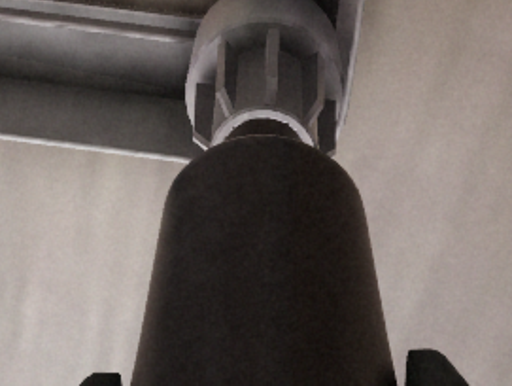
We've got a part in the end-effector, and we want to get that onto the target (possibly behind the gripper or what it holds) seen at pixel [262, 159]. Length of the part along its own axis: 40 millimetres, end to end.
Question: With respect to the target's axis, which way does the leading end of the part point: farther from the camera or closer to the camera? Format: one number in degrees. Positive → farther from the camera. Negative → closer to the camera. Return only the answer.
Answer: -13
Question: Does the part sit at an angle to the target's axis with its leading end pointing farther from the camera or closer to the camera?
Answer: Closer
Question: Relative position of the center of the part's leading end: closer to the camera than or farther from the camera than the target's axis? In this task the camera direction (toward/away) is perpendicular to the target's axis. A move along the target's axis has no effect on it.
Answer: Closer
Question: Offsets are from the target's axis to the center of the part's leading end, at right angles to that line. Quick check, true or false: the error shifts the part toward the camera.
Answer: True
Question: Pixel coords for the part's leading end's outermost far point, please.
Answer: [262, 291]
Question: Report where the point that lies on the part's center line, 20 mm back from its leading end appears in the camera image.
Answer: [263, 352]
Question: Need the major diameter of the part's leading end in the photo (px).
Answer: 200 px
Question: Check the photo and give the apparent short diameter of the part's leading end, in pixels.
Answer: 162 px
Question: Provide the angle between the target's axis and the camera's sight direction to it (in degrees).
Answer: 24 degrees
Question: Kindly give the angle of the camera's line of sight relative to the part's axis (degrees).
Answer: 40 degrees
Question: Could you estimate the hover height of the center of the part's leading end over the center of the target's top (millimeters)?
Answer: 19 mm
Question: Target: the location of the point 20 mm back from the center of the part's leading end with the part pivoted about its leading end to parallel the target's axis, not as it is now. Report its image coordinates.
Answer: [262, 312]
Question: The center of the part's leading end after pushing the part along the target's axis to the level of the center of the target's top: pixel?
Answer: [264, 143]
